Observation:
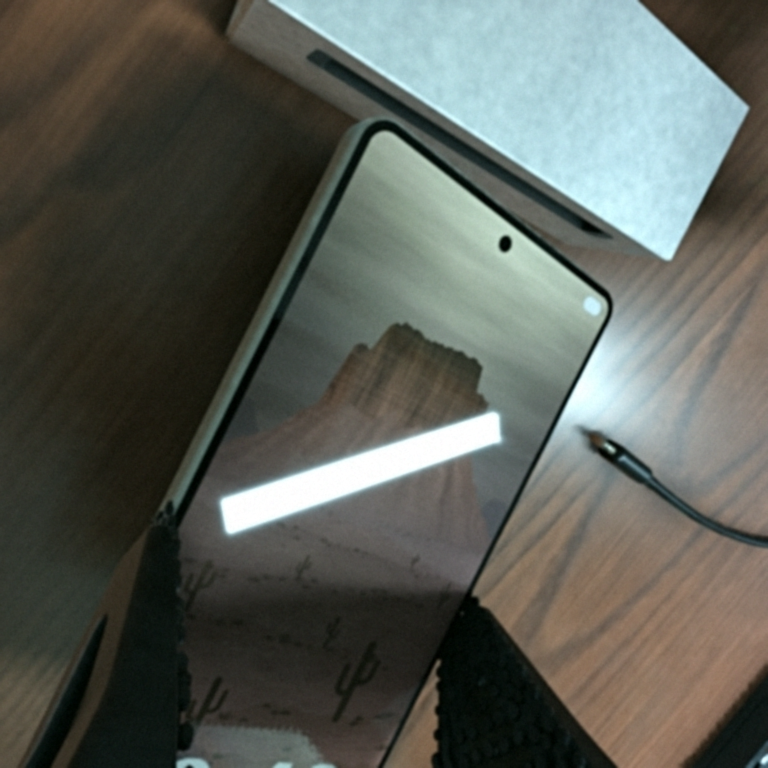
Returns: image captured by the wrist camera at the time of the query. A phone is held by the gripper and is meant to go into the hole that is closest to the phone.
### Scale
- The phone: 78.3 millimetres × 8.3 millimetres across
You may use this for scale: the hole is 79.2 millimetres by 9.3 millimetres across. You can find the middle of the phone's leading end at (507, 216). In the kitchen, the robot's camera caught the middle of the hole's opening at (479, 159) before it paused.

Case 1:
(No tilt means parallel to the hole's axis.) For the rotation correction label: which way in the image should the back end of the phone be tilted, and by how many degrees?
Right, 2°
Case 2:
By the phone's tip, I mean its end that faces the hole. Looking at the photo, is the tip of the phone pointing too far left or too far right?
It's pointing too far right.
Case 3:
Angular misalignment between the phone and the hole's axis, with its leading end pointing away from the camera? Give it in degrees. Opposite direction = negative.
8
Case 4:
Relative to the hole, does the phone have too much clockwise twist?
Yes.
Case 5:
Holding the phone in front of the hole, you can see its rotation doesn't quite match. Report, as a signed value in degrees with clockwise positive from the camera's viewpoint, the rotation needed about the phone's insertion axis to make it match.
-3 degrees
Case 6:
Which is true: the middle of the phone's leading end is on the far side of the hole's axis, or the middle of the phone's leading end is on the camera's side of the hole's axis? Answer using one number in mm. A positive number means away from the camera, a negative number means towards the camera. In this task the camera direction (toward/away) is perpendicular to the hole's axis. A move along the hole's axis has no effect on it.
-8
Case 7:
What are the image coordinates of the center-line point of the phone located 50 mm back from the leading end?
(403, 422)
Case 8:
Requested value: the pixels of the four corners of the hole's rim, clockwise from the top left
(319, 66), (332, 58), (607, 233), (582, 230)
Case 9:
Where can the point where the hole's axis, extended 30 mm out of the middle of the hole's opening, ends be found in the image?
(424, 282)
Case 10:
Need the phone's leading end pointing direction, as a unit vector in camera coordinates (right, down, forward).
[0.45, -0.89, -0.02]
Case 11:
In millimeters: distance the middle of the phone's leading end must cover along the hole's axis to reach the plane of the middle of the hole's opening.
10 mm
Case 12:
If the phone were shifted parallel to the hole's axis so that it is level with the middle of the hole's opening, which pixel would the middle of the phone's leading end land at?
(528, 170)
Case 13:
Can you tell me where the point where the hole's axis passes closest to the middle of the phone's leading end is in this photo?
(460, 202)
